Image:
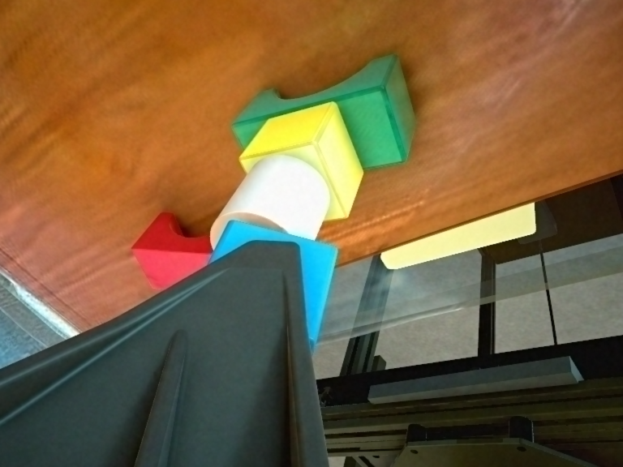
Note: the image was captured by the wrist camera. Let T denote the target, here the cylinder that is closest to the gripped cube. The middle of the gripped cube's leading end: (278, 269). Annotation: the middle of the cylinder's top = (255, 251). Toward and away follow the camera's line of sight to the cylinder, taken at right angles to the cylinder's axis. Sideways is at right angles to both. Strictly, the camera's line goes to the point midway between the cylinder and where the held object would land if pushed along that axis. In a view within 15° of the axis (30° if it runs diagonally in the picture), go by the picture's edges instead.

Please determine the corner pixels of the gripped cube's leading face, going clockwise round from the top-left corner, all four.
(228, 217), (339, 245), (321, 314), (225, 289)

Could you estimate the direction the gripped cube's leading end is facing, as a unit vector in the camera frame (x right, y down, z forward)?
[0.20, -0.66, 0.72]

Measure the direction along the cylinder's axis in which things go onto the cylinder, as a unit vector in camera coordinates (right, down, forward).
[0.28, -0.64, 0.72]

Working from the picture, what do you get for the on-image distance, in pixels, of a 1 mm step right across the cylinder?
3.5

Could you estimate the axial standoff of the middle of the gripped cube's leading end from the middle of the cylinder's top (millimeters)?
5.5

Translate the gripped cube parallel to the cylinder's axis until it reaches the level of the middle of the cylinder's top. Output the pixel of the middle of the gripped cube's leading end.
(284, 255)

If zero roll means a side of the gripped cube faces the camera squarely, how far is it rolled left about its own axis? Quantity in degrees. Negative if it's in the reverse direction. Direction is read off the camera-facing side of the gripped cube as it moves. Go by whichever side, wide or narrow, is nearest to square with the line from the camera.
7.0

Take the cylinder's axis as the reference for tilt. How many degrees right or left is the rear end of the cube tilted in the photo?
4.9° right.

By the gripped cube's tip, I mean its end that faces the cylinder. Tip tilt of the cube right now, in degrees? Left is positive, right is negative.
+4.9°

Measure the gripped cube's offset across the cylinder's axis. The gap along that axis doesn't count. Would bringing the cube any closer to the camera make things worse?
Yes

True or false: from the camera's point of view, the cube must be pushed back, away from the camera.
True

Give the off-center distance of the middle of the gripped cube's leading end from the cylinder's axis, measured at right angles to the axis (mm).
8.8
